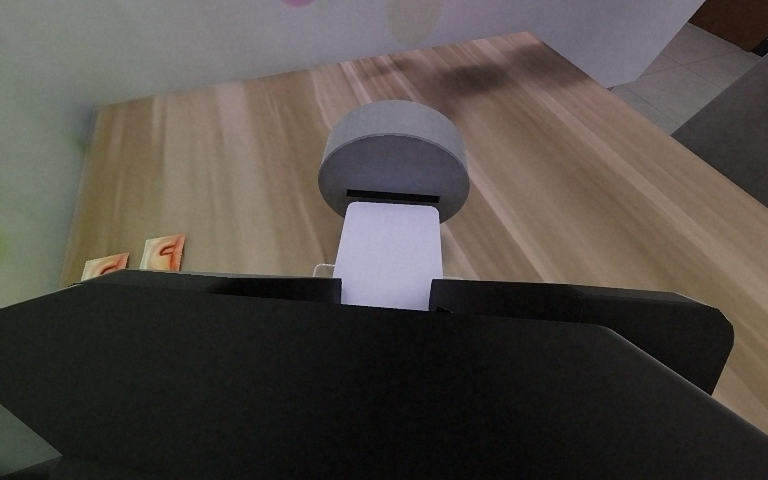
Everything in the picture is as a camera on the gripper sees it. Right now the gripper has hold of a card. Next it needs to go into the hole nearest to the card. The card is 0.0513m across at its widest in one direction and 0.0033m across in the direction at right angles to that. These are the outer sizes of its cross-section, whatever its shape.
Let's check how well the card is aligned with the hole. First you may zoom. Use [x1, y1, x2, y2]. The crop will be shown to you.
[290, 130, 510, 350]
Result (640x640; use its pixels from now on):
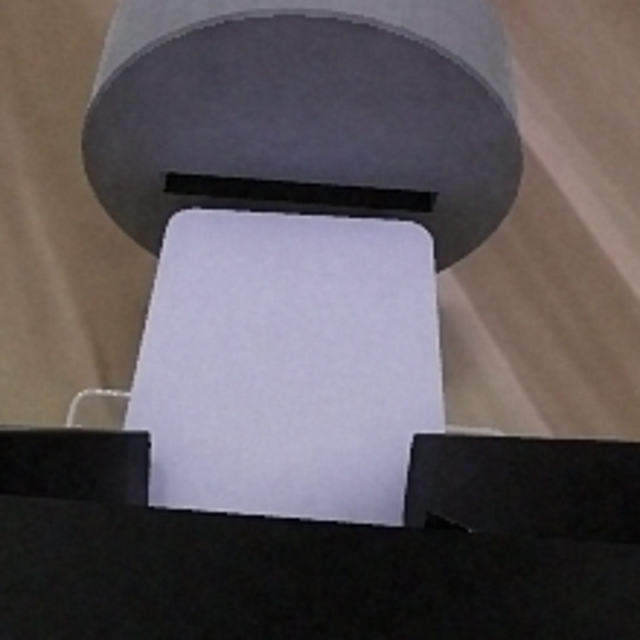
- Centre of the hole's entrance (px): [298, 192]
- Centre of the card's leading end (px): [300, 220]
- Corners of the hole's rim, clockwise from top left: [160, 171], [438, 192], [431, 212], [163, 192]
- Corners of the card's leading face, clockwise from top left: [178, 207], [423, 222], [420, 233], [180, 219]
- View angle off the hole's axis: 51°
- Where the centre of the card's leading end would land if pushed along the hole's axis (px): [301, 199]
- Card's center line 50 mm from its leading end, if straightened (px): [283, 464]

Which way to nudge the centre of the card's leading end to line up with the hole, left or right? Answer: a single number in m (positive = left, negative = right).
0.0008

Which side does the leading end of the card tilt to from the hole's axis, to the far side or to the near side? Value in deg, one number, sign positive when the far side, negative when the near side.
7

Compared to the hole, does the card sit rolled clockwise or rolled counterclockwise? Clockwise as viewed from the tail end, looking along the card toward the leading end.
Counterclockwise

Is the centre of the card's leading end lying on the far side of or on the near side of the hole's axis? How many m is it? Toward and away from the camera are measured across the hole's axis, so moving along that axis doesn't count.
Far side, 0.0022 m

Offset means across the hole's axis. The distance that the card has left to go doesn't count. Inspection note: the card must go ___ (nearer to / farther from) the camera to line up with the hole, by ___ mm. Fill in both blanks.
Nearer to, 2.2 mm
